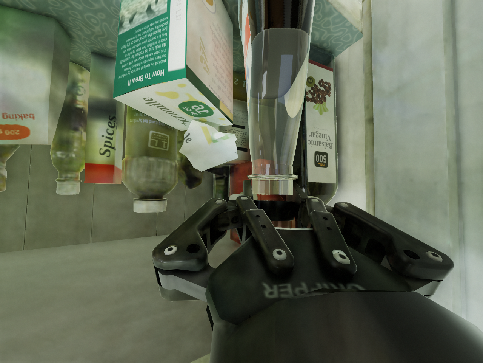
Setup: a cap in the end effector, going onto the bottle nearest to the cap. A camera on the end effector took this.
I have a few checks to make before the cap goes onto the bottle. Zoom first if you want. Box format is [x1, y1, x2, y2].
[230, 150, 330, 250]
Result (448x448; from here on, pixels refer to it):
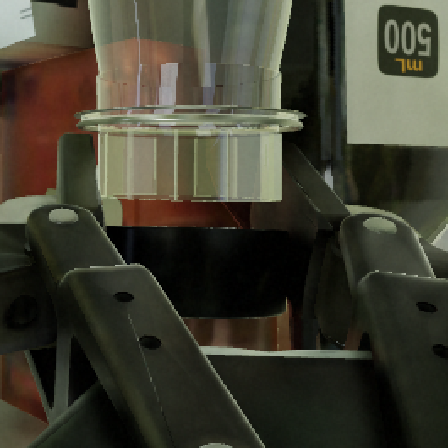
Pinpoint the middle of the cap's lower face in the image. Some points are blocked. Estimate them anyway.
[183, 227]
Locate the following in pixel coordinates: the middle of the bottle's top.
[185, 197]
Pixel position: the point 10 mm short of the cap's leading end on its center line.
[183, 278]
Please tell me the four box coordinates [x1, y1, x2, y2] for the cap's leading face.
[83, 224, 288, 230]
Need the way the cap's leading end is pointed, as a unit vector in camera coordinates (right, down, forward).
[0.03, -0.99, 0.12]
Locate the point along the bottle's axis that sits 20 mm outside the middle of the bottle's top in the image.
[184, 303]
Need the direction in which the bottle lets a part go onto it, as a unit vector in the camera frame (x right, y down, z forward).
[0.02, -1.00, 0.04]
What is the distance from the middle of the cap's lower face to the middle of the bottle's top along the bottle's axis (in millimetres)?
6
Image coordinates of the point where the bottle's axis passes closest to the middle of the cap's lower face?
[185, 230]
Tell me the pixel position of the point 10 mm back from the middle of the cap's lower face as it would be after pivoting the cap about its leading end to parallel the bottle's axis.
[183, 277]
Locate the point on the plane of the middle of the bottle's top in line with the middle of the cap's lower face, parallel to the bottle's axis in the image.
[183, 196]
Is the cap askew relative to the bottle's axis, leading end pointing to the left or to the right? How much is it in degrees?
0°
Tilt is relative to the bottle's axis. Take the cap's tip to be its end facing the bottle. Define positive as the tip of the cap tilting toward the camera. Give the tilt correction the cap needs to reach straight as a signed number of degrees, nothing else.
4
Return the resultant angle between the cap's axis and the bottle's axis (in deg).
5
